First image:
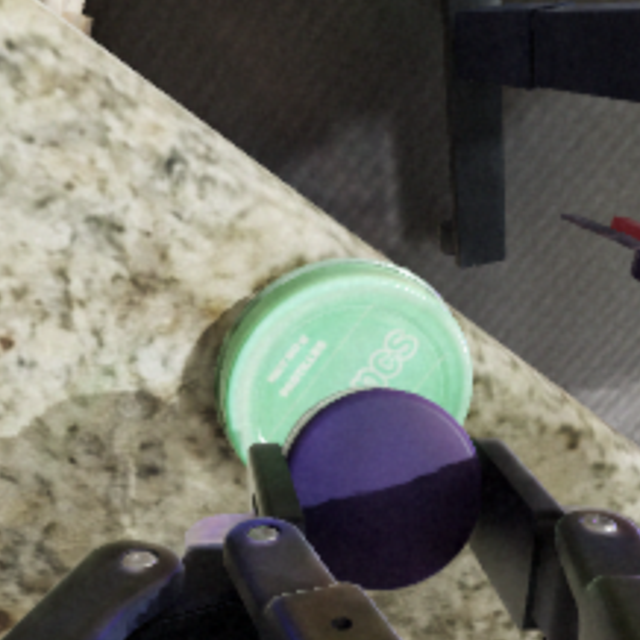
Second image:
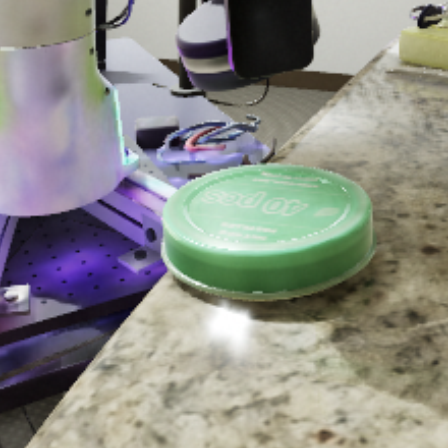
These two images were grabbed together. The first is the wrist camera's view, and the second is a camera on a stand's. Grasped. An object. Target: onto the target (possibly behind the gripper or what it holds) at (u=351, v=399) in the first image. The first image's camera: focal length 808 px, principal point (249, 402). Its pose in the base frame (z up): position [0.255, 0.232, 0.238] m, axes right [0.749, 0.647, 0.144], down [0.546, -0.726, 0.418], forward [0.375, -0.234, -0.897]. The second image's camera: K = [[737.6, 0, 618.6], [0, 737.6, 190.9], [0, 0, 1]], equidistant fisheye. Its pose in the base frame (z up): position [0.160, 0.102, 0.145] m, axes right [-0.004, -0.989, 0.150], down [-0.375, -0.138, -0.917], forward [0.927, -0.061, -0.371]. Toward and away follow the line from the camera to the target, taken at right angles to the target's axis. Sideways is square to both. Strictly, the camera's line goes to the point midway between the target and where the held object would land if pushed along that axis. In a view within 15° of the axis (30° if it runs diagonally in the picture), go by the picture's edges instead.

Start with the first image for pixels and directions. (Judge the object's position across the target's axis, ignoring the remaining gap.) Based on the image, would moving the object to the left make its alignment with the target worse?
Yes
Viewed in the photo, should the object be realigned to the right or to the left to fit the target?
Right
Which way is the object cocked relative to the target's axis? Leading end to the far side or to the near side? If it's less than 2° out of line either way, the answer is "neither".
far side
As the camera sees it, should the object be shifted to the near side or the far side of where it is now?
the far side
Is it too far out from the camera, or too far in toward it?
Too far in toward the camera, 9.8 mm.
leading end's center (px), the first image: (369, 480)
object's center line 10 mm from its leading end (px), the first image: (379, 488)
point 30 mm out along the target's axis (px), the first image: (383, 451)
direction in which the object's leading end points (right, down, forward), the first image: [-0.05, -0.06, 1.00]
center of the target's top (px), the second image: (266, 204)
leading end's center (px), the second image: (255, 53)
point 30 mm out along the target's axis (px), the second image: (264, 114)
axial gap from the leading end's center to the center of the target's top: 51.6 mm
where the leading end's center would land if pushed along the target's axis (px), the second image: (258, 220)
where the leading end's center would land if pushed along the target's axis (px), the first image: (315, 383)
